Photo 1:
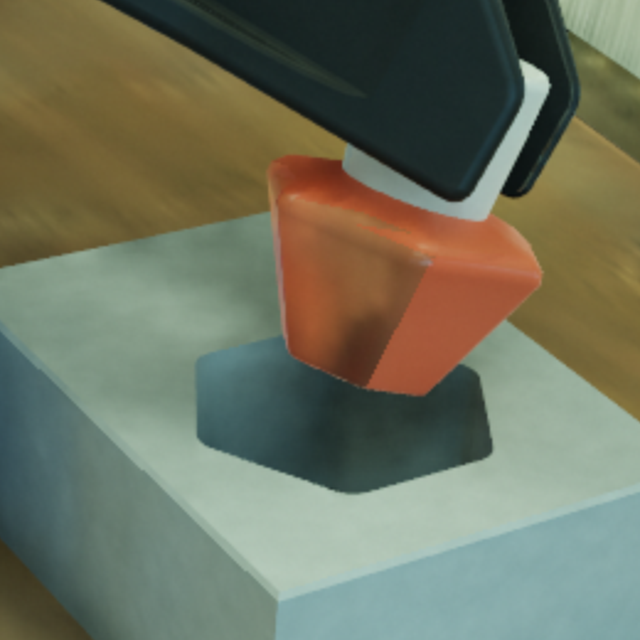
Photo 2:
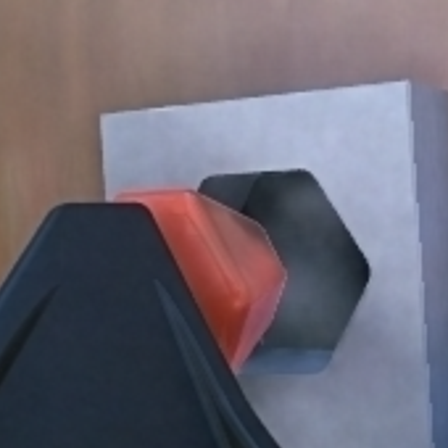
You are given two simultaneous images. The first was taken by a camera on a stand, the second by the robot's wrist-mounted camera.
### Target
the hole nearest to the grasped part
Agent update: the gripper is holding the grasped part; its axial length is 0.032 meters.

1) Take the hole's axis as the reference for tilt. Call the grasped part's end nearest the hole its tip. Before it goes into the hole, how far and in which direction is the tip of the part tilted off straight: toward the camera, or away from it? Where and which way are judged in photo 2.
21° toward the camera
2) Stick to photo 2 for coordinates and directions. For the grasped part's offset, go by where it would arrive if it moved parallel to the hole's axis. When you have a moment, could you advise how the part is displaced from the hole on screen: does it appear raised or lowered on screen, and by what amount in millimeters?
Raised, 0.6 mm
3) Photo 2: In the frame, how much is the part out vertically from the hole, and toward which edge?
0.6 mm, toward the top edge
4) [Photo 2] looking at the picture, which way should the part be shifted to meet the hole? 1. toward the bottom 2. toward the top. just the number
1
